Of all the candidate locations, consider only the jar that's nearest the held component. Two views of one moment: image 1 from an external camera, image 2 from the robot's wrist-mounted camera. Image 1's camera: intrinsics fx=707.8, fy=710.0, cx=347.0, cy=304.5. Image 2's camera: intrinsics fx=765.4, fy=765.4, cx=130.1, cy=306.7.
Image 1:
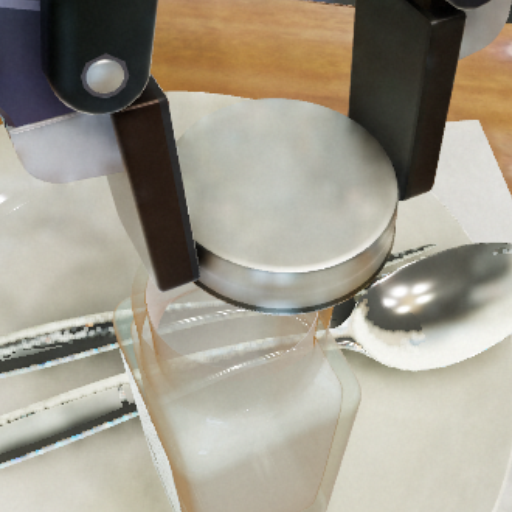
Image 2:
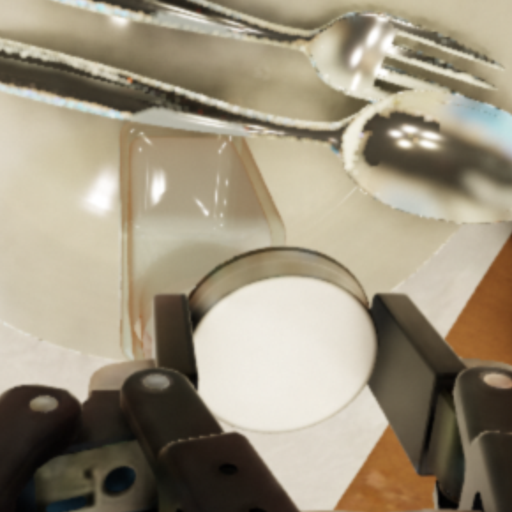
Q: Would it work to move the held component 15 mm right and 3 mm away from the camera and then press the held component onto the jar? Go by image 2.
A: Not yet. That move goes the wrong way. Move the held component 15 mm left and 3 mm away from the camera. Then push it straight on.

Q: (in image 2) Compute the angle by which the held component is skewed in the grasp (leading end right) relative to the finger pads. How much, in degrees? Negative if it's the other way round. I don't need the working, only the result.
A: -1
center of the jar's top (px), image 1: (234, 290)
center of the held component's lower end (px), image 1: (281, 218)
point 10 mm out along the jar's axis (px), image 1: (233, 258)
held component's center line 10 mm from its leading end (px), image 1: (283, 182)
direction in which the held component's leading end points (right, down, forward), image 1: [-0.12, 0.54, 0.83]
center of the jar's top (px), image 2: (209, 343)
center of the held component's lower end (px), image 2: (272, 331)
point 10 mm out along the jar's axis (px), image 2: (214, 367)
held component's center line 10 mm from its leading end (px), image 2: (280, 356)
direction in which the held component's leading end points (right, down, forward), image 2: [-0.01, -0.51, 0.86]
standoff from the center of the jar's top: 6 mm
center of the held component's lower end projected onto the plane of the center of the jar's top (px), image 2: (267, 316)
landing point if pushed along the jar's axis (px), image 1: (279, 239)

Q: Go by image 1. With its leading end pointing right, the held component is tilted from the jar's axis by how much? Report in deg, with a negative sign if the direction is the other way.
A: 0
